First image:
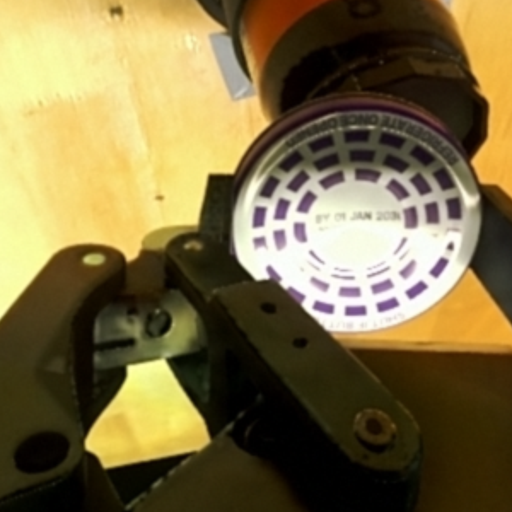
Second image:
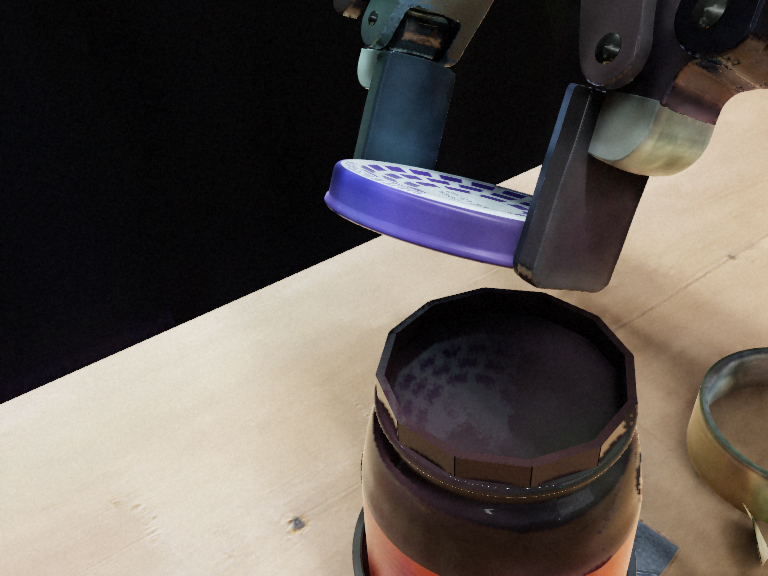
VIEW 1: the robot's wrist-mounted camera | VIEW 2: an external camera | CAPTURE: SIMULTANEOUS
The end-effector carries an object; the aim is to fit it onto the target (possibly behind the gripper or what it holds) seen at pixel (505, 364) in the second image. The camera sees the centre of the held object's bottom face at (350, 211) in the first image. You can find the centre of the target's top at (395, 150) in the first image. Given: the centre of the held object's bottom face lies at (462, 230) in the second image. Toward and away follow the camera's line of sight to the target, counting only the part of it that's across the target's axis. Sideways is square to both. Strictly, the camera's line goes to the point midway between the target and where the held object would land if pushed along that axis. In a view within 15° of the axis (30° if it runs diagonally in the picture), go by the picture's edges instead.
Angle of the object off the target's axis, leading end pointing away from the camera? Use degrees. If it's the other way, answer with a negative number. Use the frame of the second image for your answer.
-24
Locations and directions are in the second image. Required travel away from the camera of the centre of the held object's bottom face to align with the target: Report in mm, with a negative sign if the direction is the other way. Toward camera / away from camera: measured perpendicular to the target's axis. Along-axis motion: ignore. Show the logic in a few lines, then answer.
The second image: leading end at (462, 230), target at (505, 364)
The first image: leading end at (350, 211), target at (395, 150)
Let g be the gap along the axis, d the offset away from the second image's camera, and s the offset to the right in the second image
s ≈ -11.0 mm
In the second image it looks 30.5 mm out along the axis: 0.73 g + 0.68 d + 0.03 s = 30.5
In the first image it looks 10.0 mm out along the axis: 0.78 g - 0.58 d - 0.24 s = 10.0
Solving: g = 24.0 mm, d = 19.6 mm
Answer: -19.6
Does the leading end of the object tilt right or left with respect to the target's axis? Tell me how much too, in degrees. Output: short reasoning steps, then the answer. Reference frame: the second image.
Leading end at (462, 230)
10 mm back along its center line: (473, 189)
If it were straight, that would be at (462, 193)
The difference has a component of 9.7 px right
At about 4.39 px/mm, that's 9.7 / 4.39 = 2.2 mm
Its tail end leans asin(2.2 / 10) = 13° that way, so its leading end points left
Answer: left, 13°
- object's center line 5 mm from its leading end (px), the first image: (353, 220)
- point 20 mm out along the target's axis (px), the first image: (420, 200)
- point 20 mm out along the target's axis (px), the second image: (509, 296)
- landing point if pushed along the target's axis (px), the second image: (461, 310)
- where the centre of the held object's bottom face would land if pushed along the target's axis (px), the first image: (326, 148)
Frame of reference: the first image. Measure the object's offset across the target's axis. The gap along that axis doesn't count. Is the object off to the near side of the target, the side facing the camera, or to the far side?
near
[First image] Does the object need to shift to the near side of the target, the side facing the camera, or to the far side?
far
